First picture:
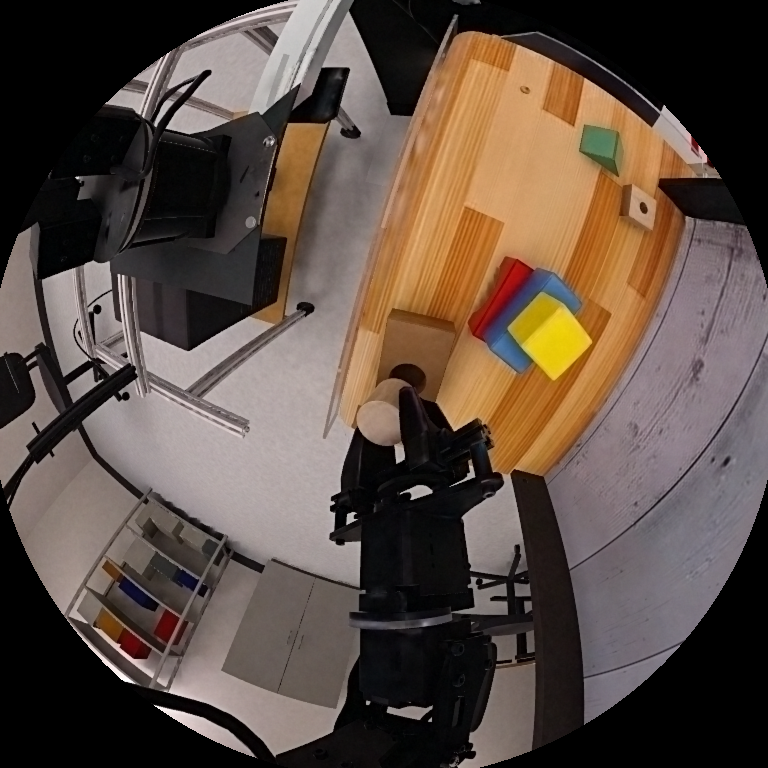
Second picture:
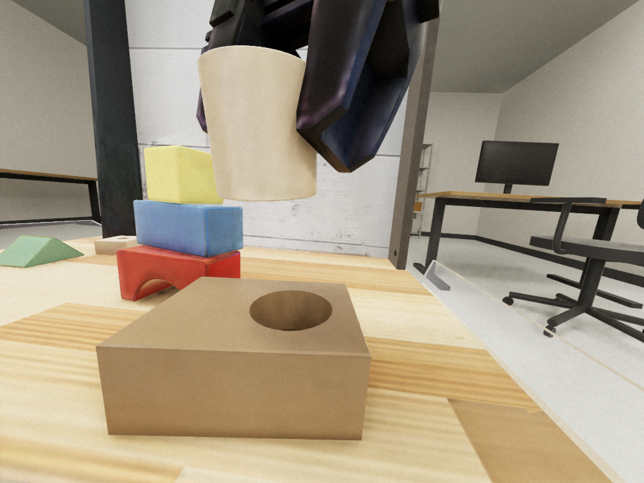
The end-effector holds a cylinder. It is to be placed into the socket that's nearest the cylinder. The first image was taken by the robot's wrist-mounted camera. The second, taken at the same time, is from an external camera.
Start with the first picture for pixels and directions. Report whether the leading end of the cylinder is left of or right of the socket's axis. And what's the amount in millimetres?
left, 5.0 mm

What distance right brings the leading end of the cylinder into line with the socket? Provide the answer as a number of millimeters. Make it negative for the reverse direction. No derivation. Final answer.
5.0

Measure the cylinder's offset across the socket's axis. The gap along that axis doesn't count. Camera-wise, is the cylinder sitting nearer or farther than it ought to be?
nearer

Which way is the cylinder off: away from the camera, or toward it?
toward

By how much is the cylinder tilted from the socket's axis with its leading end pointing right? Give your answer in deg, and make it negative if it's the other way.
9

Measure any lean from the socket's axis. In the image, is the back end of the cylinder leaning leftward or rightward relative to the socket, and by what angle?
Leftward, 9°

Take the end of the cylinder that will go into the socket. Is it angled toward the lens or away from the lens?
Away from the lens

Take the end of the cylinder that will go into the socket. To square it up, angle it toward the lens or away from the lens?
Toward the lens
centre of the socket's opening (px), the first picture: [407, 380]
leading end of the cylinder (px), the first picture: [396, 399]
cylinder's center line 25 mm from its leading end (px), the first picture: [383, 420]
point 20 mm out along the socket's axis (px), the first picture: [404, 394]
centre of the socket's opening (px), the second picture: [291, 306]
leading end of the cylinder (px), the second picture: [269, 194]
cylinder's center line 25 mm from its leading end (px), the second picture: [262, 96]
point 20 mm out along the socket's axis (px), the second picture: [294, 252]
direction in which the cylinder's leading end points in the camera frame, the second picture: [-0.01, 0.94, 0.34]
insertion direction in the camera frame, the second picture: [-0.06, 0.98, 0.18]
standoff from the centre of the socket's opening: 38.7 mm
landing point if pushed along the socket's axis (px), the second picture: [267, 313]
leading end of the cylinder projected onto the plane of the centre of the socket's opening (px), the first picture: [402, 370]

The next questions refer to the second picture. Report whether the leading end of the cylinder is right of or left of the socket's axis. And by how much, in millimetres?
left, 8.2 mm

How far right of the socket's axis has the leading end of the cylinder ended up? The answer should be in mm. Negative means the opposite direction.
-8.2
